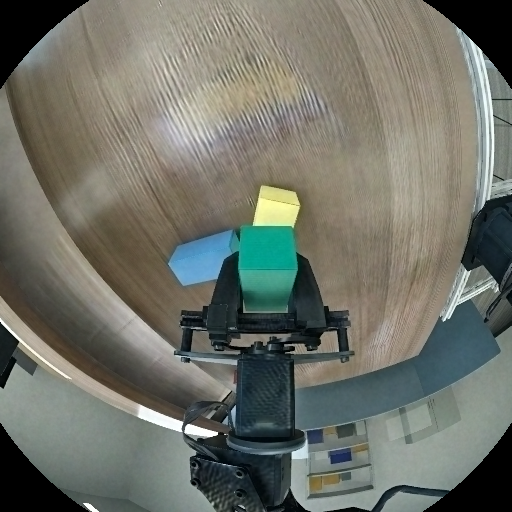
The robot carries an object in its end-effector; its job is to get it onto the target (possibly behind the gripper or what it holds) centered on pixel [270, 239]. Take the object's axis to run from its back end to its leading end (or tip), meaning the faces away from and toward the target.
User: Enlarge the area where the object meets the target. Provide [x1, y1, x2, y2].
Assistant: [170, 140, 350, 320]
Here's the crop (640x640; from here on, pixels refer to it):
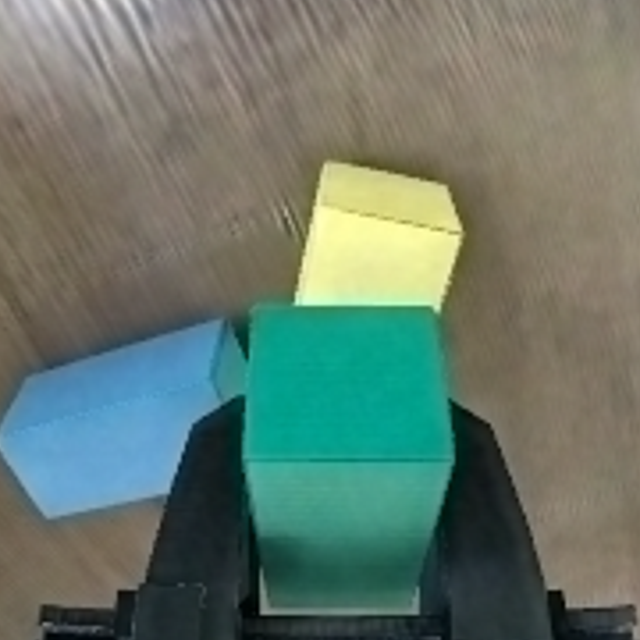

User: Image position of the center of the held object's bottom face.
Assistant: (341, 411)

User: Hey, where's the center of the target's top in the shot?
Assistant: (358, 352)

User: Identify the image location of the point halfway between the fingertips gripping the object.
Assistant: (342, 432)

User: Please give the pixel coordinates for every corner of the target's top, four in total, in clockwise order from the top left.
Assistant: (318, 202), (467, 232), (389, 472), (267, 452)

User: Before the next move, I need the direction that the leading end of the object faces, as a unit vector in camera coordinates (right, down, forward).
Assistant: [0.02, -0.82, 0.57]

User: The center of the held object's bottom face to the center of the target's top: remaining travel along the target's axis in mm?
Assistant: 18 mm

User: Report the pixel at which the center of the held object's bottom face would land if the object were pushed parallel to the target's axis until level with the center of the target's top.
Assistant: (341, 360)

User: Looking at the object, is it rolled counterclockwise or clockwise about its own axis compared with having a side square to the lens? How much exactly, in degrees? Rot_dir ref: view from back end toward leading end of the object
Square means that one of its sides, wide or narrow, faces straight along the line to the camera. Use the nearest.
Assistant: Clockwise, 1 degree

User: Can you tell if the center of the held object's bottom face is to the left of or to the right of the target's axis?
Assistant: Left

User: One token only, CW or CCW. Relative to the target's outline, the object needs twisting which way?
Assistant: CW

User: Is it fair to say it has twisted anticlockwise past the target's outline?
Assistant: Yes

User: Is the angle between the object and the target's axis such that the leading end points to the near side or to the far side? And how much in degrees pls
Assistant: Near side, 19 degrees

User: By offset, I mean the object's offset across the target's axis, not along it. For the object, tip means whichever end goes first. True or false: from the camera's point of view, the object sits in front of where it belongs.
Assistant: False

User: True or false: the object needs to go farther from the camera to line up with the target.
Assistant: False

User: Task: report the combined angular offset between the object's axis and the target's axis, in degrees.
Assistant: 19 degrees
